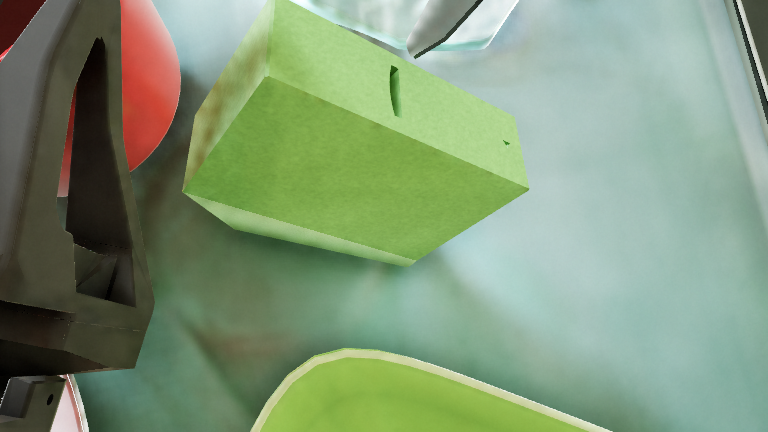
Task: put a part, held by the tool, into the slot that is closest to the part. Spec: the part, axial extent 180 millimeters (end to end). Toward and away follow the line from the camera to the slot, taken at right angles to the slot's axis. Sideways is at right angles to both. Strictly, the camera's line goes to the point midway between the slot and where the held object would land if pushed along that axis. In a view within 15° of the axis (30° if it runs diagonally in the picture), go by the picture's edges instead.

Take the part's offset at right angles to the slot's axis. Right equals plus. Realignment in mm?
4.0 mm
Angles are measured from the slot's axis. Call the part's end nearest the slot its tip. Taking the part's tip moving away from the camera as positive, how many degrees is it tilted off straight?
-8°
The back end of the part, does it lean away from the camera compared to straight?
Yes
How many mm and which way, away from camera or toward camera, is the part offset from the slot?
5.3 mm toward the camera.
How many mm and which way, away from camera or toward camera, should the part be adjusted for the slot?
5.3 mm away from the camera.
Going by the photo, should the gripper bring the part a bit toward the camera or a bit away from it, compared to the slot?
A bit away from the camera, 5.3 mm.
